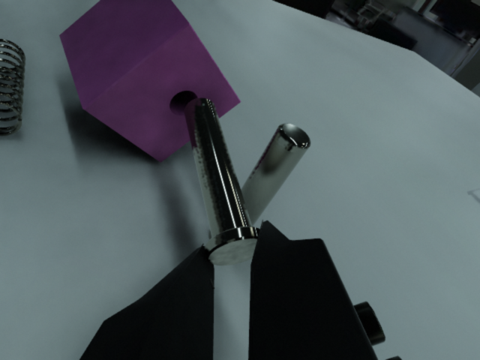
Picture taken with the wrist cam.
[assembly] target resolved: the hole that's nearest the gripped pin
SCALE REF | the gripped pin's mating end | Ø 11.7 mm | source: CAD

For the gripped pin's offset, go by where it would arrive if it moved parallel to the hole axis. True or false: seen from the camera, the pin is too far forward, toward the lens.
True
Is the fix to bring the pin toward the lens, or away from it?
Away from the lens, 6.6 mm.
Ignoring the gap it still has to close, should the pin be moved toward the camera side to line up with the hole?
No
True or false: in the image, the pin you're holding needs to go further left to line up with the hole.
True
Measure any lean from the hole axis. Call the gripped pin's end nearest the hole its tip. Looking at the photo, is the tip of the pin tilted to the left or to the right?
To the right.
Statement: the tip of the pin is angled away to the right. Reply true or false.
true
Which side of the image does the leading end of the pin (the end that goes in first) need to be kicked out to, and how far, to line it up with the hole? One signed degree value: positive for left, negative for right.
12°
